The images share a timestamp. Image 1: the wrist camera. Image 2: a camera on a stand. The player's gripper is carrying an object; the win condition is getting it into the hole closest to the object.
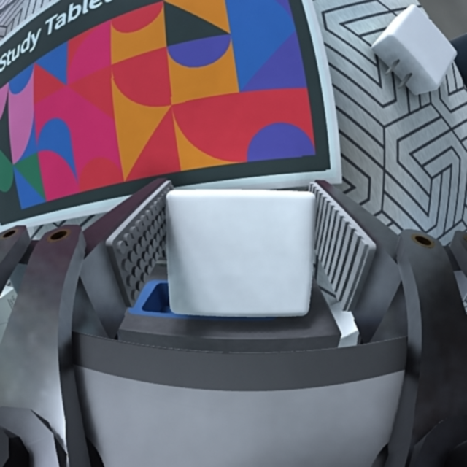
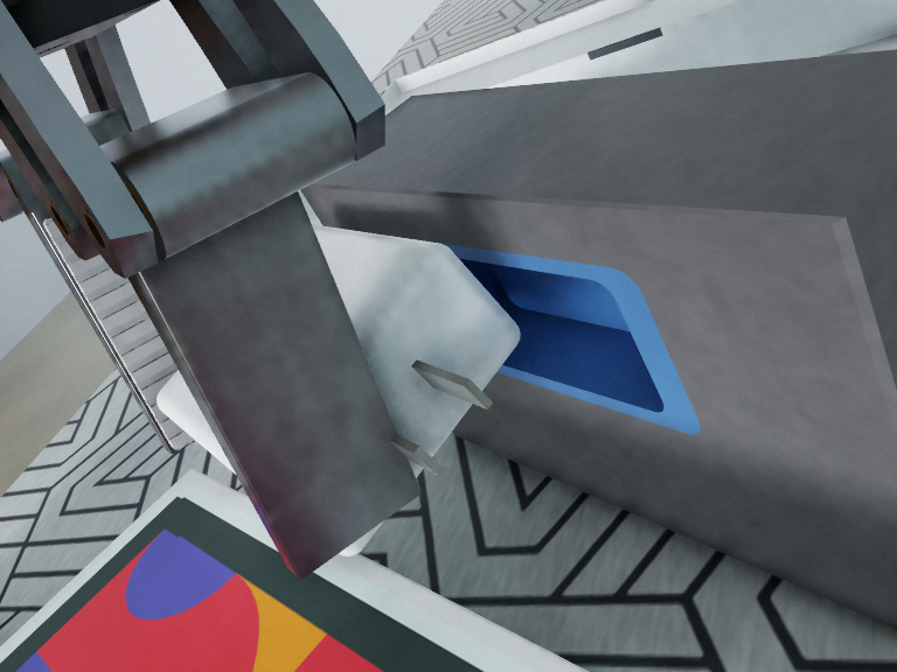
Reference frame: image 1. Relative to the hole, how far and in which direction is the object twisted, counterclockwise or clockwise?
It's twisted 2° counterclockwise.
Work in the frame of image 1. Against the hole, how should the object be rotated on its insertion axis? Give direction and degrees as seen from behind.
Clockwise 2°
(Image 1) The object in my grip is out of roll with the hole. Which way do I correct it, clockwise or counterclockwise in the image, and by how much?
Clockwise, by 2°.
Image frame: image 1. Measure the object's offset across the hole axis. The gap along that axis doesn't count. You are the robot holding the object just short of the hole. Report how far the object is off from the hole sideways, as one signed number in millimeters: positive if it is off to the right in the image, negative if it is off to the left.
+17 mm
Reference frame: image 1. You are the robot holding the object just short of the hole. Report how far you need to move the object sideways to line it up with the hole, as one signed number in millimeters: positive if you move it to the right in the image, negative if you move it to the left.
-17 mm
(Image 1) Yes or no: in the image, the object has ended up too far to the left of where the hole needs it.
No
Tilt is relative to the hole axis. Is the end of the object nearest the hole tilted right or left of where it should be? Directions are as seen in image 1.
left
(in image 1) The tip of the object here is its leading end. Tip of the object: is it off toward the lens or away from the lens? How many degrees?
Toward the lens, 11°
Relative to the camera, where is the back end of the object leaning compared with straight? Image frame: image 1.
Away from the camera
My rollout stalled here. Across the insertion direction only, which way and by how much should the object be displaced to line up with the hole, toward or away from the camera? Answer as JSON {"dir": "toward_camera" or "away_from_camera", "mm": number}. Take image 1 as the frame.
{"dir": "away_from_camera", "mm": 18}
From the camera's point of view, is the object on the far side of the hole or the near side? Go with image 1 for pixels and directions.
The near side
